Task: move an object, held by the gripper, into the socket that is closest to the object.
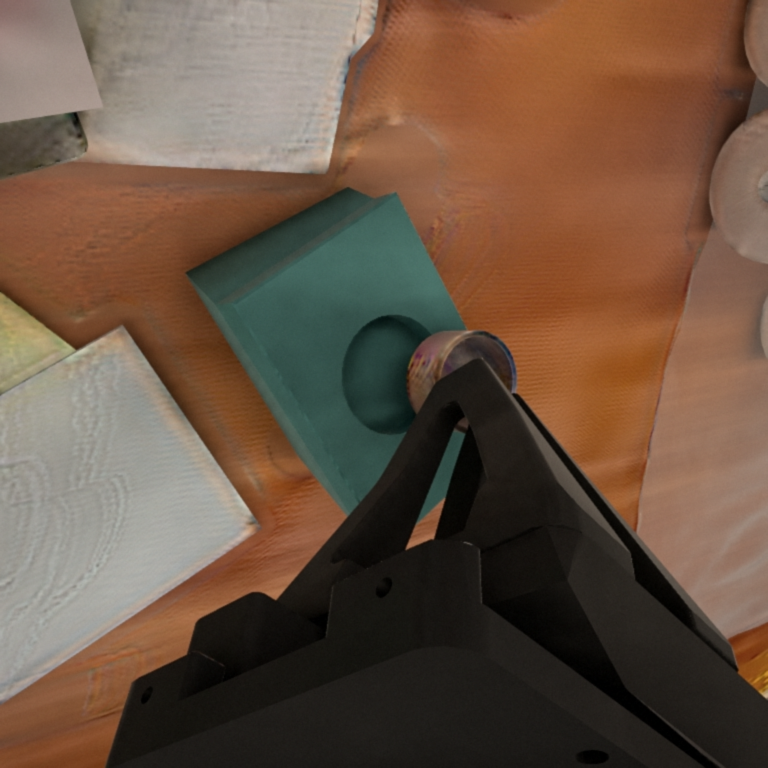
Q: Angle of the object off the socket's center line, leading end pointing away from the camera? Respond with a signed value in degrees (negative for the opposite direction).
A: 0
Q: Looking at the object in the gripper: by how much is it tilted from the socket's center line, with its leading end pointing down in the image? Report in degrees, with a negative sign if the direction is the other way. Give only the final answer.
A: 0
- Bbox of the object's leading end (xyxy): [406, 331, 486, 429]
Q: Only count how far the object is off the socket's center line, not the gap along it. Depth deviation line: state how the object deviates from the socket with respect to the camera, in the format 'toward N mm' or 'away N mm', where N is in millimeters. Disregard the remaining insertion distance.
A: away 13.6 mm
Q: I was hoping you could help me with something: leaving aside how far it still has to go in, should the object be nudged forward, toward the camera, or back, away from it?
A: forward
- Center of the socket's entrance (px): [394, 374]
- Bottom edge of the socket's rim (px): [389, 434]
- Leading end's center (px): [448, 380]
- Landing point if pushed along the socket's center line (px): [436, 379]
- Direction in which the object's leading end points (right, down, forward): [-0.53, -0.05, 0.85]
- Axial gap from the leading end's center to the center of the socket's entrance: 5.5 mm
